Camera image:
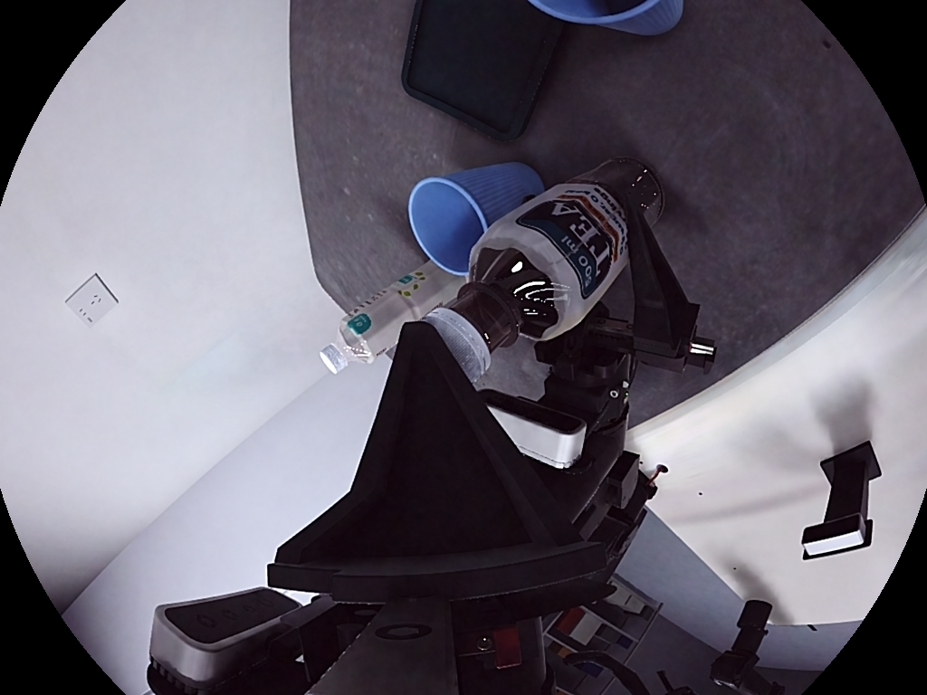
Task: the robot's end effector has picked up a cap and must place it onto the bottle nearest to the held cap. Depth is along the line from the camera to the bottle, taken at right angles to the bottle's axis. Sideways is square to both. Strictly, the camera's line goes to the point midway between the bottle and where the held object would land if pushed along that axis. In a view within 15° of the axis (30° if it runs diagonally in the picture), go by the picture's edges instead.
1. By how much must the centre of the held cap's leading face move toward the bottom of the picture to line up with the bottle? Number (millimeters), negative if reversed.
-0.1

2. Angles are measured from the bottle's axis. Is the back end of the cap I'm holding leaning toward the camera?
No.
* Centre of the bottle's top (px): (464, 335)
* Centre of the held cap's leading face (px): (459, 340)
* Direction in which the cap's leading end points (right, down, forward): [0.66, -0.62, 0.43]
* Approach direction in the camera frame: [0.65, -0.58, 0.49]
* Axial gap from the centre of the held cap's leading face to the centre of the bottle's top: 2.9 mm
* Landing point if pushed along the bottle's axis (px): (464, 335)
